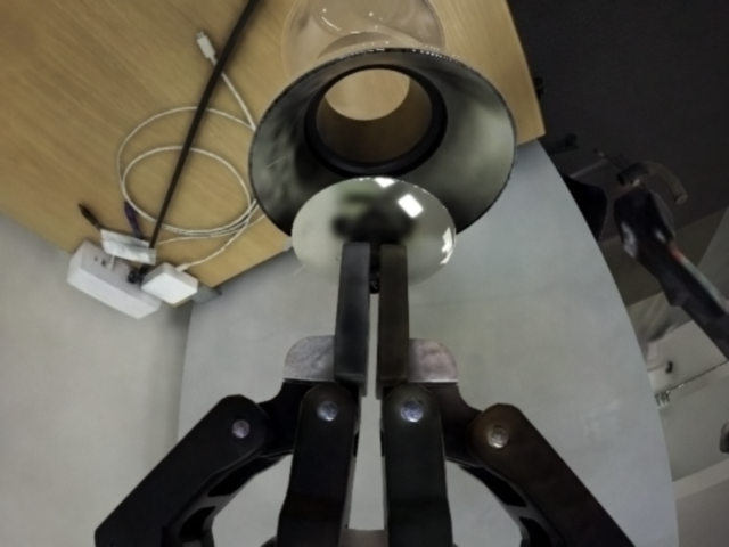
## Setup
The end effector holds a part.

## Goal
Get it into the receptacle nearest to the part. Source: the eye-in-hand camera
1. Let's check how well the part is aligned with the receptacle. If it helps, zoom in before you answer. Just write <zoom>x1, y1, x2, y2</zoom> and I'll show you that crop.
<zoom>190, 0, 600, 410</zoom>
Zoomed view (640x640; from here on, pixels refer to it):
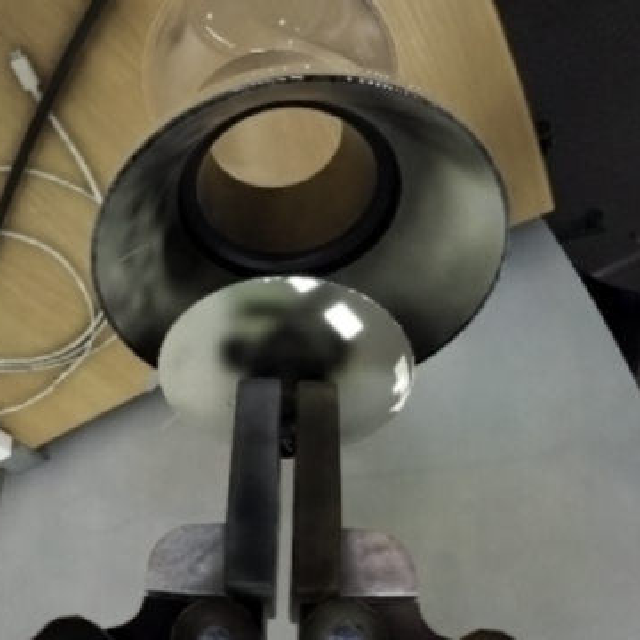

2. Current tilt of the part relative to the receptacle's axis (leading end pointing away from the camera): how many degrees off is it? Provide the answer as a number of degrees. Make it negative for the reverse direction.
7

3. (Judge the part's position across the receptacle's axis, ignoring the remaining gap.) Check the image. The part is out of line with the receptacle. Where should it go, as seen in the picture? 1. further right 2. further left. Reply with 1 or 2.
1

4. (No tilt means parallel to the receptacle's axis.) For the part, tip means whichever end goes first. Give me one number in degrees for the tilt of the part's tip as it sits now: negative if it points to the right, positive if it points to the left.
-5°

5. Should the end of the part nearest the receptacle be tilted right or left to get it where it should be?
left

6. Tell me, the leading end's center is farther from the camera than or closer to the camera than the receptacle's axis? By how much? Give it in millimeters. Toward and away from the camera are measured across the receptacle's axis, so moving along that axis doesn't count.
Farther, 16 mm
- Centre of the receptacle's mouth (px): [310, 276]
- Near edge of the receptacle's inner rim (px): [284, 85]
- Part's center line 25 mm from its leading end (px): [286, 455]
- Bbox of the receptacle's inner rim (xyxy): [103, 82, 505, 396]
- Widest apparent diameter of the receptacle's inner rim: 406 px
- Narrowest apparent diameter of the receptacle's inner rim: 308 px
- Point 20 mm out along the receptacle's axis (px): [325, 355]
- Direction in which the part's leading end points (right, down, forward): [0.02, -0.78, 0.63]
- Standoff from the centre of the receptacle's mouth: 6 mm
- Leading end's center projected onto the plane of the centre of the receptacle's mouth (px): [283, 336]
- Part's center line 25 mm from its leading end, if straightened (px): [299, 463]
